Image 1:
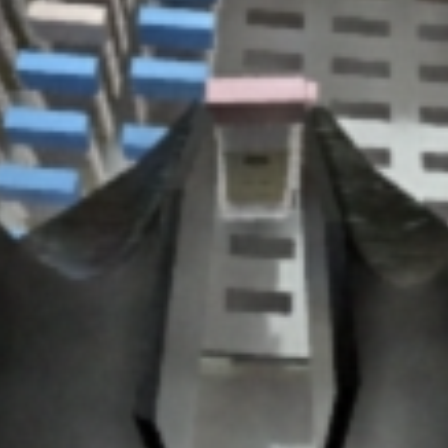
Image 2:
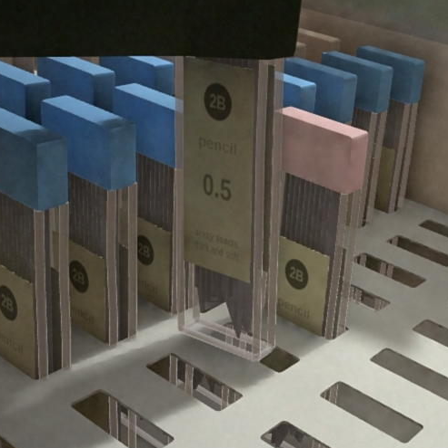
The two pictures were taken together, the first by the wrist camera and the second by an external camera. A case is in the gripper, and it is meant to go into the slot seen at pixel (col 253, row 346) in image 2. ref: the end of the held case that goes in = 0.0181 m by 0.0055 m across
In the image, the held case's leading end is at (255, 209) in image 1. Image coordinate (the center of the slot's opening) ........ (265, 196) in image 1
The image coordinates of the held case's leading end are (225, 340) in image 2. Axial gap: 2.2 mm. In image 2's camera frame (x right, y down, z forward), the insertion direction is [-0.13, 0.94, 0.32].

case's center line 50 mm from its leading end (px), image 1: (255, 138)
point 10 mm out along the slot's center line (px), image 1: (268, 184)
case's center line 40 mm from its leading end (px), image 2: (228, 121)
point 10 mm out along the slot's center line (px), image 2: (257, 297)
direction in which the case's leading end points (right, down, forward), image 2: [-0.08, 0.96, 0.28]
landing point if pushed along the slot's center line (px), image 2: (224, 351)
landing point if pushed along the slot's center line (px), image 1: (254, 212)
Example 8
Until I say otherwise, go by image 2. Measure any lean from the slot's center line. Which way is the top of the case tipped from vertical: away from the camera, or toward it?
away
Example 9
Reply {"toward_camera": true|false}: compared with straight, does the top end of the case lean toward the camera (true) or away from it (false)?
{"toward_camera": false}
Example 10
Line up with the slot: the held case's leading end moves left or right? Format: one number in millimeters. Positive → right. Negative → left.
5.0
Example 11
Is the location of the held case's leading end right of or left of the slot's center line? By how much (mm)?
left, 5.0 mm
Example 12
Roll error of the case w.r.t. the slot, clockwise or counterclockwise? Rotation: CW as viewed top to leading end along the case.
counterclockwise
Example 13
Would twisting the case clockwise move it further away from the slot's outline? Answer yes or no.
No
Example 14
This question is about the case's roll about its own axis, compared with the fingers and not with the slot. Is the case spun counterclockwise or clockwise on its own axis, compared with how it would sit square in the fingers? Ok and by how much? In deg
counterclockwise, 3 degrees
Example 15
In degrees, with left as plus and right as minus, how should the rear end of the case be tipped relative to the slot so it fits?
-3°
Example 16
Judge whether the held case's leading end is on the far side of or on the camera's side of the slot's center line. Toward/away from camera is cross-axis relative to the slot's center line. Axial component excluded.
camera's side
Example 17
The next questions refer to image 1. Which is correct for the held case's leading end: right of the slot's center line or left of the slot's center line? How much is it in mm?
left, 1.7 mm
